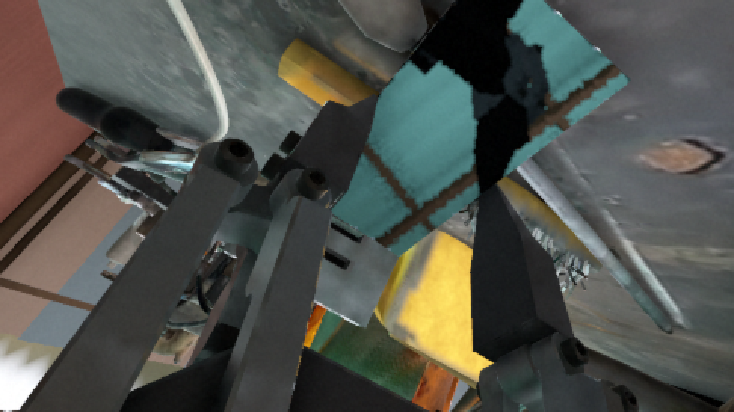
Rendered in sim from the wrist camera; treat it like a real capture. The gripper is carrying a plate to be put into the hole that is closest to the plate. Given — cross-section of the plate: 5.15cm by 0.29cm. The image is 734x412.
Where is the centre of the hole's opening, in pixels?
[313, 245]
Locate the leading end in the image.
[352, 223]
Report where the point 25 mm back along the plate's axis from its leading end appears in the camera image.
[385, 192]
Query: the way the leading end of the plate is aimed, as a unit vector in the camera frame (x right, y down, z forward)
[-0.57, 0.59, 0.57]
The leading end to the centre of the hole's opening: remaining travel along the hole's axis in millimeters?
Unclear when looking along the axis: roughly 89 to 117 mm. A side view would help.
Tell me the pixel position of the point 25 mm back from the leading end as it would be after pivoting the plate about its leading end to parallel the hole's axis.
[367, 213]
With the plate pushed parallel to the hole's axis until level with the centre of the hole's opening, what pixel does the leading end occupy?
[316, 249]
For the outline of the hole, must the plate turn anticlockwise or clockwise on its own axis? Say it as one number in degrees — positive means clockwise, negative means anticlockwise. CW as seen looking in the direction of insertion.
+1.2
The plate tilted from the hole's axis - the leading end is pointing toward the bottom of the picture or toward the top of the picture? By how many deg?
21.8° down
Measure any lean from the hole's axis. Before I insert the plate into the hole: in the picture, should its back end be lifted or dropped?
Dropped
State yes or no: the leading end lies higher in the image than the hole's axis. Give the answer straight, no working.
No
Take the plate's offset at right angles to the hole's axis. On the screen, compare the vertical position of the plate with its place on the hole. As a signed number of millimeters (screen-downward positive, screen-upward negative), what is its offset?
+2 mm
